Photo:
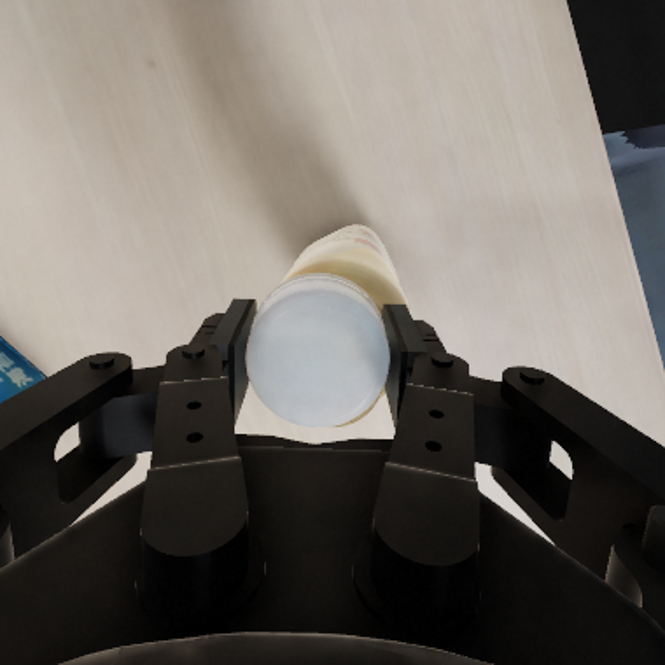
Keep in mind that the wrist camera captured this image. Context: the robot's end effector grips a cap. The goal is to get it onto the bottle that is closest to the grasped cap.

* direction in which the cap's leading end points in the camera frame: [0.00, -0.15, 0.99]
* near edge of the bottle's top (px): [341, 326]
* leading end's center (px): [318, 337]
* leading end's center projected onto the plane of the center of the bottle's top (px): [320, 329]
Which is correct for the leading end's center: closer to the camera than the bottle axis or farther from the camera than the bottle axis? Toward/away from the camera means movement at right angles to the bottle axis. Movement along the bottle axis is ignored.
closer
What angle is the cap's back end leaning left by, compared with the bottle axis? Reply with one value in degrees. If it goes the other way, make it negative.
-5
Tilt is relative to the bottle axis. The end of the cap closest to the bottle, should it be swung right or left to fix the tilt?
It should be swung right.
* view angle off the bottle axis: 23°
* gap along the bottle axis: 8 mm
